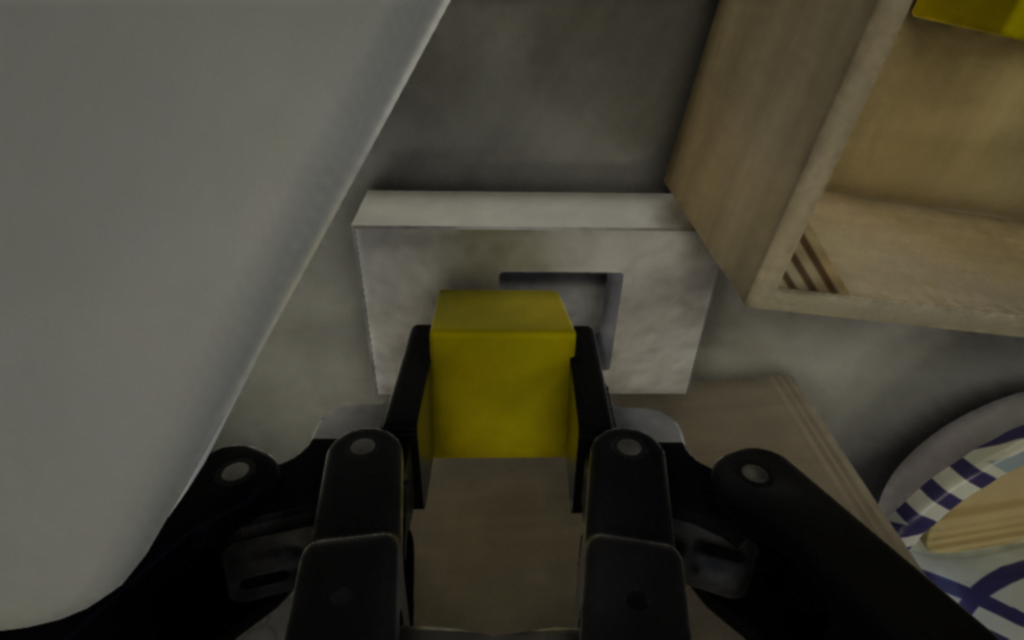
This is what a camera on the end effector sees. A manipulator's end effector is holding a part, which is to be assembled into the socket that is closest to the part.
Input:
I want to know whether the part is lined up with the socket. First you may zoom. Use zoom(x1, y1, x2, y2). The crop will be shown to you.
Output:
zoom(300, 180, 700, 580)
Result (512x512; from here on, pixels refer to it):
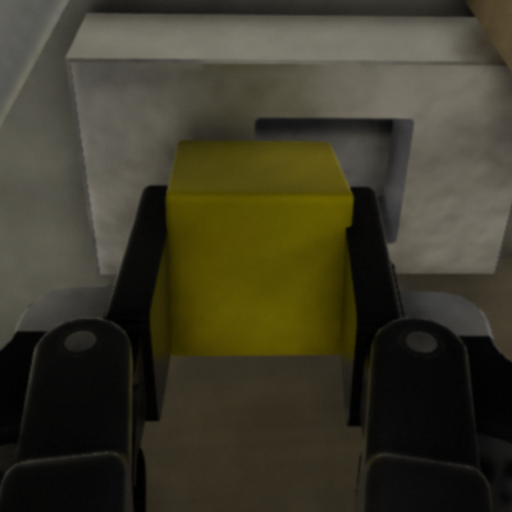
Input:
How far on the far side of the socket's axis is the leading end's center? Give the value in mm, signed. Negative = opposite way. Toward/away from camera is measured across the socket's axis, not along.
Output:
0.6
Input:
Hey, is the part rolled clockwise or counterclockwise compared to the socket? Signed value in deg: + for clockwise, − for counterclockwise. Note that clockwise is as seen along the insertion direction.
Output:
0.9
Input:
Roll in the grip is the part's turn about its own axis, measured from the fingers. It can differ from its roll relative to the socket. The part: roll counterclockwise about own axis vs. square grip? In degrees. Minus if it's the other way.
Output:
-0.5
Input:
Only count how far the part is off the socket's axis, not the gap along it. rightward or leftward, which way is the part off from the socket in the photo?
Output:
leftward
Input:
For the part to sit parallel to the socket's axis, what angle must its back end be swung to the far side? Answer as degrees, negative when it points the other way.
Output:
14.2
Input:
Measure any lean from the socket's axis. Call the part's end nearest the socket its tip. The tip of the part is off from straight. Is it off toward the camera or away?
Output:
away
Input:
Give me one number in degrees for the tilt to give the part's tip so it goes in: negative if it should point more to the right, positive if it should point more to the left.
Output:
-2.9°
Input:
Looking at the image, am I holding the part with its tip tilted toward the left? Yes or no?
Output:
Yes
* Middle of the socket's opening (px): (329, 184)
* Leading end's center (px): (253, 210)
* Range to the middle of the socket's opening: 15.6 cm
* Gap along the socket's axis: 6.0 mm
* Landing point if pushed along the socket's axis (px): (252, 193)
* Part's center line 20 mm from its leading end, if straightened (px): (254, 276)
